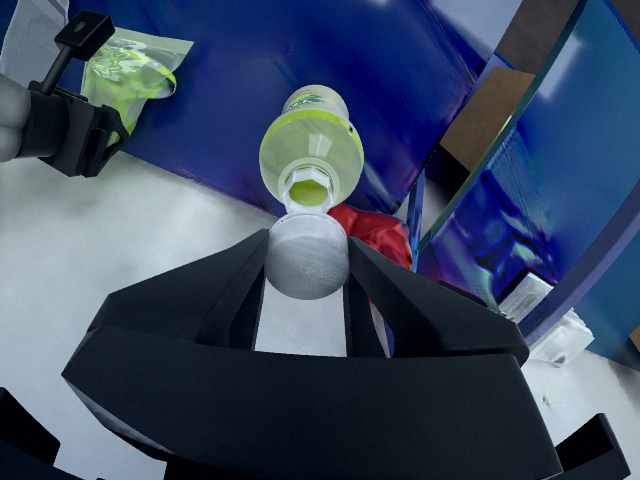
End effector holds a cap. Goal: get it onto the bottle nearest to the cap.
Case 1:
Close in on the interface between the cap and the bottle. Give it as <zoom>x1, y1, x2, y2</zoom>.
<zoom>220, 140, 390, 310</zoom>
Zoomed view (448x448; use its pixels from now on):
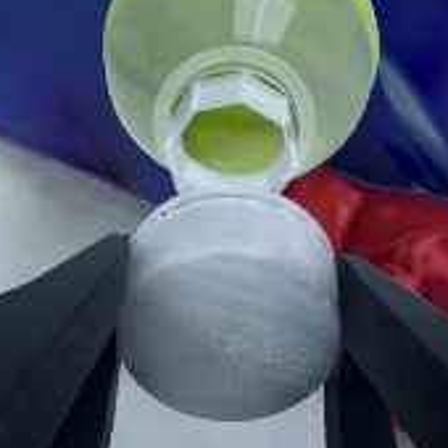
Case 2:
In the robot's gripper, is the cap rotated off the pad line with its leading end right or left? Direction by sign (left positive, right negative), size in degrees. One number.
-1
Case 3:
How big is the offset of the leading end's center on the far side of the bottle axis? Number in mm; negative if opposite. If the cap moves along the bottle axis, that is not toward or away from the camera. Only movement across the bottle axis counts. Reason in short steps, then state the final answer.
Leading end at (230, 275), bottle at (232, 157)
Gap along the axis ≈ 34.3 mm
Pushed straight on, it lands at (235, 168)
Its miss has a component of 10.5 px farther from the camera
Scale that way ≈ 4.92 px/mm
Offset = 10.5 / 4.92 = 2.1 mm
Final answer: 2.1
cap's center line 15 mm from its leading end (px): (227, 340)
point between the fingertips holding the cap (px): (230, 282)
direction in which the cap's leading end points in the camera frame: [0.00, -0.56, 0.83]
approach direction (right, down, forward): [-0.01, -0.56, 0.83]
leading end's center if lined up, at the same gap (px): (227, 263)
